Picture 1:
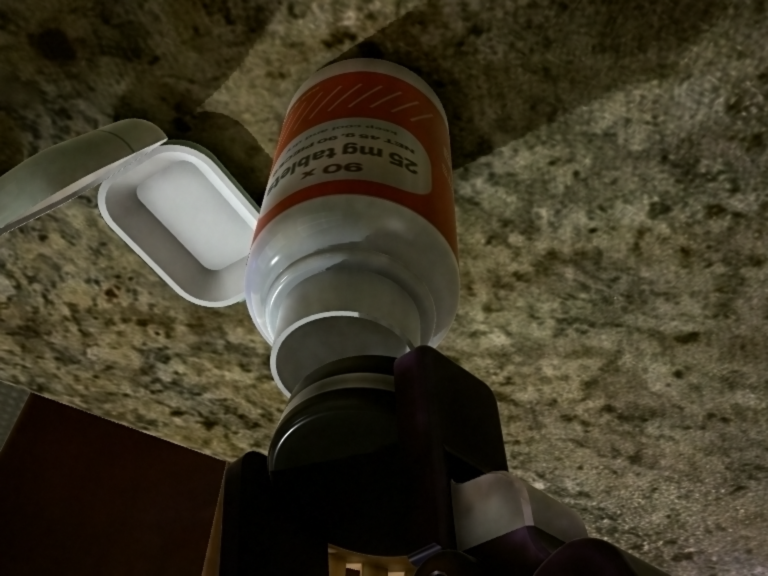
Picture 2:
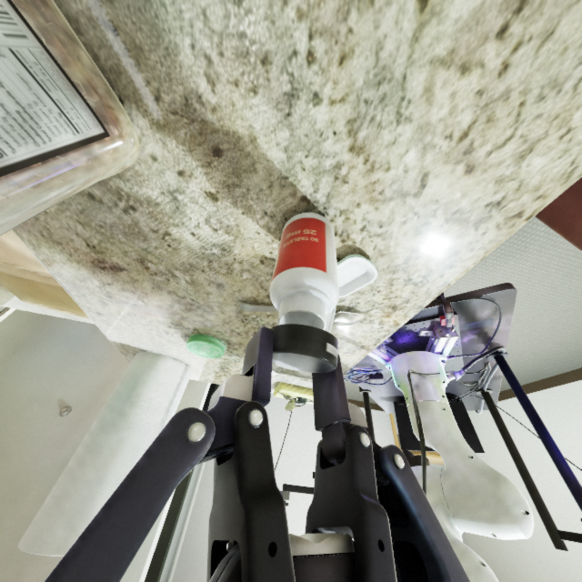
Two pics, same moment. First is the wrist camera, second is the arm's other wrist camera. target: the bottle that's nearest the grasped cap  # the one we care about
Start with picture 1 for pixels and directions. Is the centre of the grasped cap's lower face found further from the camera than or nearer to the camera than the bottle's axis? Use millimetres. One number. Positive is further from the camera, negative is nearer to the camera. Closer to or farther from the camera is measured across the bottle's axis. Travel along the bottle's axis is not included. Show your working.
Picture 1: leading end at [383, 434], bottle at [345, 368]
Picture 2: leading end at [302, 338], bottle at [301, 324]
Let g be the gap along the axis, d the offset away from picture 1's camera, and s the offset to the right in picture 1
s ≈ 8.6 mm
In picture 1 it looks 12.3 mm out along the axis: 0.71 g + 0.71 d - 0.03 s = 12.3
In picture 2 it looks 0.9 mm across the axis (right is positive): 0.98 d - 0.22 s = 0.9
Solving: g = 14.8 mm, d = 2.8 mm
Answer: 2.8
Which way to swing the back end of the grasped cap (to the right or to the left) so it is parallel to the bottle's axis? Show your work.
Leading end at [383, 434]
10 mm back along its center line: [374, 470]
If it were straight, that would be at [382, 475]
The difference has a component of 7.8 px to the left
At about 5.32 px/mm, that's 7.8 / 5.32 = 1.5 mm
Its back end leans asin(1.5 / 10) = 9° that way, so its leading end points to the right
Answer: right
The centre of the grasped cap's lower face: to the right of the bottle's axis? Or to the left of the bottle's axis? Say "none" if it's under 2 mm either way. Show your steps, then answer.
Leading end at [383, 434], bottle at [345, 368]
Gap along the axis ≈ 14.9 mm
Pushed straight on, it lands at [385, 380]
Its miss has a component of 40.6 px to the right
Scale that way ≈ 4.74 px/mm
Offset = 40.6 / 4.74 = 8.6 mm
Answer: right
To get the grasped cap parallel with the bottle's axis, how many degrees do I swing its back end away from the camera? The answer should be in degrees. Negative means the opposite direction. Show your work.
If it were straight, the grasped cap would be seen about 49° from end-on
It's seen about 44° from end-on
Its back end leans 49 - 44 = 5° nearer to the camera, so its leading end points further from the camera
Answer: 5
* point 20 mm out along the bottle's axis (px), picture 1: [338, 442]
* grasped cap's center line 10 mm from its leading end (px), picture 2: [300, 355]
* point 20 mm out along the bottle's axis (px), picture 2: [299, 353]
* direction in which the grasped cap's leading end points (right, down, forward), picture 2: [0.16, -0.83, 0.53]
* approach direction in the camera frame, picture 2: [0.09, -0.74, 0.67]
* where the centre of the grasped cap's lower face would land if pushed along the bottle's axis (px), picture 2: [303, 316]
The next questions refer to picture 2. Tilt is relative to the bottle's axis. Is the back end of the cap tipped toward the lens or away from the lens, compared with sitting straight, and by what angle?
Away from the lens, 10°
